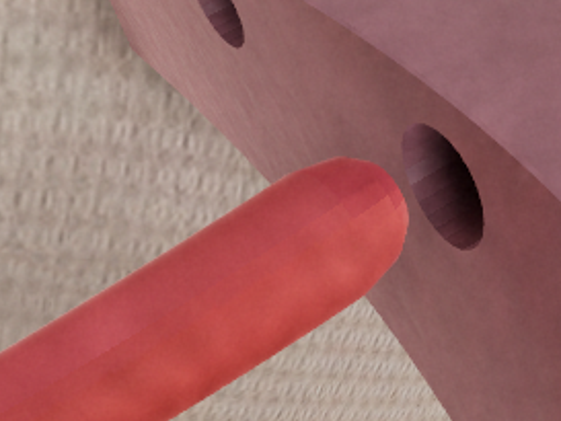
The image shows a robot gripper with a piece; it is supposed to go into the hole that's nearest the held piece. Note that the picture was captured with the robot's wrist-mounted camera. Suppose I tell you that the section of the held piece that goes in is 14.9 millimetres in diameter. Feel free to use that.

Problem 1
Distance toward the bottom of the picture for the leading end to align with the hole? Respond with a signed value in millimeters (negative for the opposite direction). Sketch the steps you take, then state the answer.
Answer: Leading end at [379, 199], hole at [441, 187]
Gap along the axis ≈ 9.6 mm
Pushed straight in, it lands at [440, 165]
Its miss has a component of 19.2 px toward the top of the picture
Scale that way ≈ 9.08 px/mm
Offset = 19.2 / 9.08 = 2.1 mm
=> 2.1
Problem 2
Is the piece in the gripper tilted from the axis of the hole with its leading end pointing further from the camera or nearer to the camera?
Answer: Further
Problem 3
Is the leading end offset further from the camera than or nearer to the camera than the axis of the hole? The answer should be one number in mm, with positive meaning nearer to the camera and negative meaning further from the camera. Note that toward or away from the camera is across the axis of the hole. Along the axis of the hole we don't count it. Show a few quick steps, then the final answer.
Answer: Leading end at [379, 199], hole at [441, 187]
Gap along the axis ≈ 9.6 mm
Pushed straight in, it lands at [440, 165]
Its miss has a component of 8.8 px nearer to the camera
Scale that way ≈ 3.95 px/mm
Offset = 8.8 / 3.95 = 2.2 mm
=> 2.2
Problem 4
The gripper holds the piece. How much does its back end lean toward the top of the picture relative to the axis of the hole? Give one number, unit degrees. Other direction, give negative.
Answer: -3
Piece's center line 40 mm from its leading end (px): [83, 381]
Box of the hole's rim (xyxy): [401, 122, 484, 250]
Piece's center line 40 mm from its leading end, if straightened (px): [71, 361]
